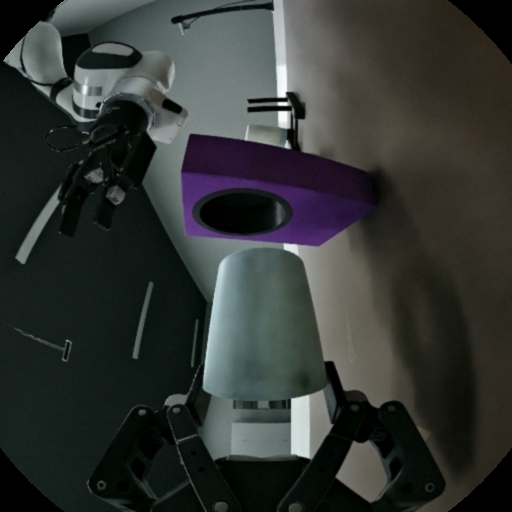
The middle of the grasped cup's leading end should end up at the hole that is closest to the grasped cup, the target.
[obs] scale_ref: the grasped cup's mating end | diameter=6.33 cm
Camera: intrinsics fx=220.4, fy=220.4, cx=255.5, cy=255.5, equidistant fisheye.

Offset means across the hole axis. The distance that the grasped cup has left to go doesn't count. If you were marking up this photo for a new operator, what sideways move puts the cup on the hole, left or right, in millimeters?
Left, 13.5 mm

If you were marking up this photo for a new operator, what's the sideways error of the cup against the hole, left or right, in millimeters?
Right, 13.5 mm

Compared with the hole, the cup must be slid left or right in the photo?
Left

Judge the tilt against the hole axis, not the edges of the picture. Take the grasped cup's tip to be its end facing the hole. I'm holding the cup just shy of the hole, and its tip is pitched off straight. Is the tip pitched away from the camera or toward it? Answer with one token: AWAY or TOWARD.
AWAY
